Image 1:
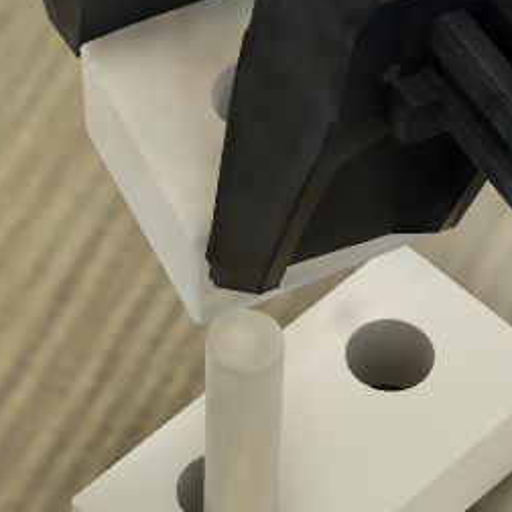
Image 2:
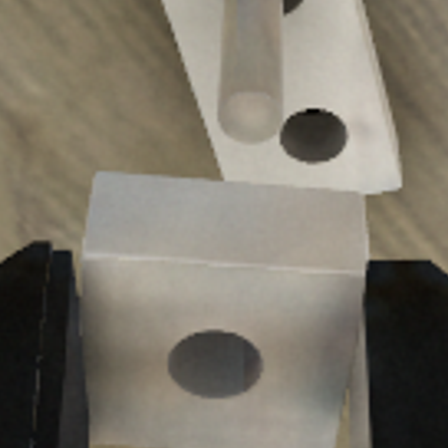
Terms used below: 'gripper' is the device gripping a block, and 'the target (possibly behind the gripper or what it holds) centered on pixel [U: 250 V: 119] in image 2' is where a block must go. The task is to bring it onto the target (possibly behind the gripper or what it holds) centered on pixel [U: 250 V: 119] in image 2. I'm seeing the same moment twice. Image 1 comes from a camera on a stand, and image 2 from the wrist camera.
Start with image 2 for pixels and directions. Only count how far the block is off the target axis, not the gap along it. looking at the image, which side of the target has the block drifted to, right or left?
left

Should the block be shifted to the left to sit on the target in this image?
No

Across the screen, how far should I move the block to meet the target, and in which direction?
3.2 mm to the right

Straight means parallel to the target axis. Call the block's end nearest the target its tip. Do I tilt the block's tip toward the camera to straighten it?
Yes.

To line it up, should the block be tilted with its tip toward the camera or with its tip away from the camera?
Tilt it 1.9° with its tip toward the camera.

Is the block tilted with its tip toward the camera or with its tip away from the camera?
It's tilted 1.9° with its tip away from the camera.
